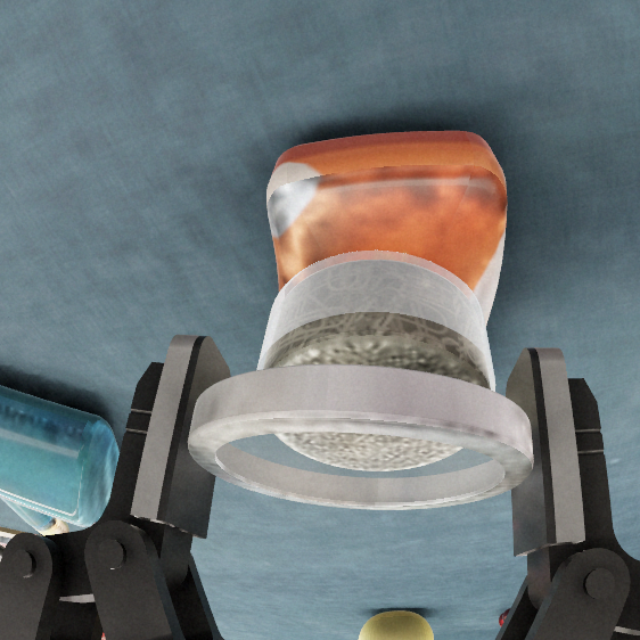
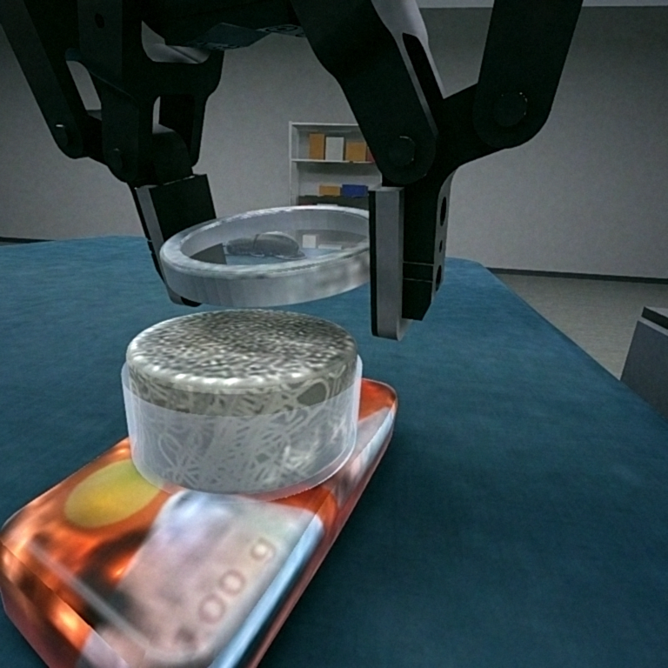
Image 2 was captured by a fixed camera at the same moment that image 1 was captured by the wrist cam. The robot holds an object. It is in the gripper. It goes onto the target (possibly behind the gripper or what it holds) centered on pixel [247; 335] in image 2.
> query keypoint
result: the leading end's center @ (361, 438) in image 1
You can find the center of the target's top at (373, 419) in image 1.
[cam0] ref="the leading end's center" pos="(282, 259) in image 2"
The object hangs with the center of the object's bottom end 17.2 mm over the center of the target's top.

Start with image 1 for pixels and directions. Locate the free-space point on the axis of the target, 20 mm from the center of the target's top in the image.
(370, 495)
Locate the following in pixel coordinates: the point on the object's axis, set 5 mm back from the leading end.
(359, 464)
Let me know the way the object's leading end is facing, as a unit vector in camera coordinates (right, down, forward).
[0.05, -0.81, 0.58]
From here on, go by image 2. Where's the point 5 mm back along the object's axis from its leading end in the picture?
(279, 241)
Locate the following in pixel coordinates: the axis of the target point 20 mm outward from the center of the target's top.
(245, 256)
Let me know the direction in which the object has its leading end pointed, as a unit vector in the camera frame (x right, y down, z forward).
[0.07, 0.86, 0.50]
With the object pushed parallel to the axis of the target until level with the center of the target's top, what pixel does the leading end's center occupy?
(281, 317)
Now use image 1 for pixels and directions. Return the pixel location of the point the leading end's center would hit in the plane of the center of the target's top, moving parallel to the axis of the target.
(365, 368)
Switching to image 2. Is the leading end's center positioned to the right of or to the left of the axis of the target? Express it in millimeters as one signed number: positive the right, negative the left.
+9
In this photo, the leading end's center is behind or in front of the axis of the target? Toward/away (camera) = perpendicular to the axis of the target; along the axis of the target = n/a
Behind
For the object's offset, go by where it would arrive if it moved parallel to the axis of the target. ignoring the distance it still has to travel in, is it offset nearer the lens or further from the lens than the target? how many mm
further from the lens, 17 mm
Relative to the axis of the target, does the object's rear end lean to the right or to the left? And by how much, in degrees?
8° left
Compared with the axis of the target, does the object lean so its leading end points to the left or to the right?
Right
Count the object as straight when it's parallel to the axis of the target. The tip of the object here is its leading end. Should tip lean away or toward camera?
toward
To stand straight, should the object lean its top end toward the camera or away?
away
